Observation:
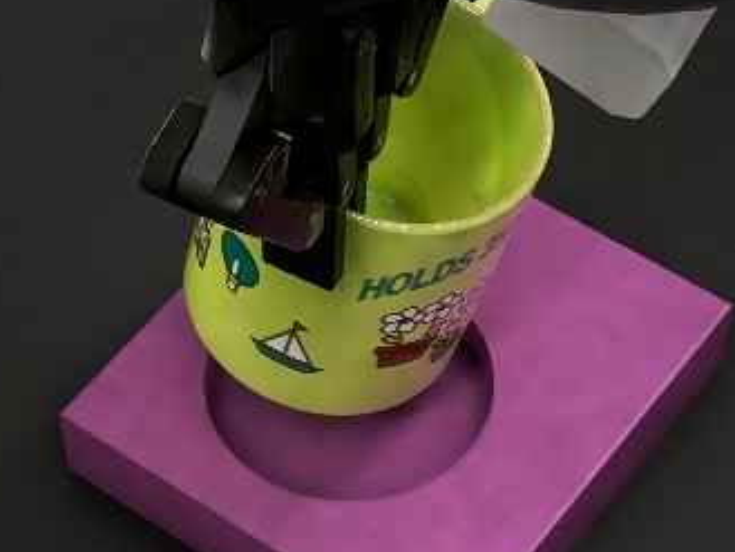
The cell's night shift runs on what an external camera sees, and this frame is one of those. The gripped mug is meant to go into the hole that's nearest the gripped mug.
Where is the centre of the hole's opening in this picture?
x=348, y=378

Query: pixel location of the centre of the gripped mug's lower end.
x=322, y=296

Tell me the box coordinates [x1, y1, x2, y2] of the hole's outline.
[204, 264, 494, 500]

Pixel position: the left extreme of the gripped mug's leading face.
x=183, y=280

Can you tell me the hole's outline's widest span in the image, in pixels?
290

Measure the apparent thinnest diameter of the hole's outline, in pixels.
236

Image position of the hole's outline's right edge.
x=495, y=377

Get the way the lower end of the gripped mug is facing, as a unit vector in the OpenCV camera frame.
[-0.18, 0.52, 0.83]

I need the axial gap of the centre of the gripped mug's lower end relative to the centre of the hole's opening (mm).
10

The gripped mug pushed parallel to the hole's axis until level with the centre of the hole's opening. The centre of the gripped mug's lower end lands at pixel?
x=323, y=317

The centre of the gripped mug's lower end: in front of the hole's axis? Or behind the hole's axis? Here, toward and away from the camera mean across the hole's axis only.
behind

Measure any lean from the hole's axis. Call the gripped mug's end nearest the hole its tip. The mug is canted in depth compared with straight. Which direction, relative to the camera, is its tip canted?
Away from the camera

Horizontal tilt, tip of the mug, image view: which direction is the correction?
Right

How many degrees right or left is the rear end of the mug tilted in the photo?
12° right.
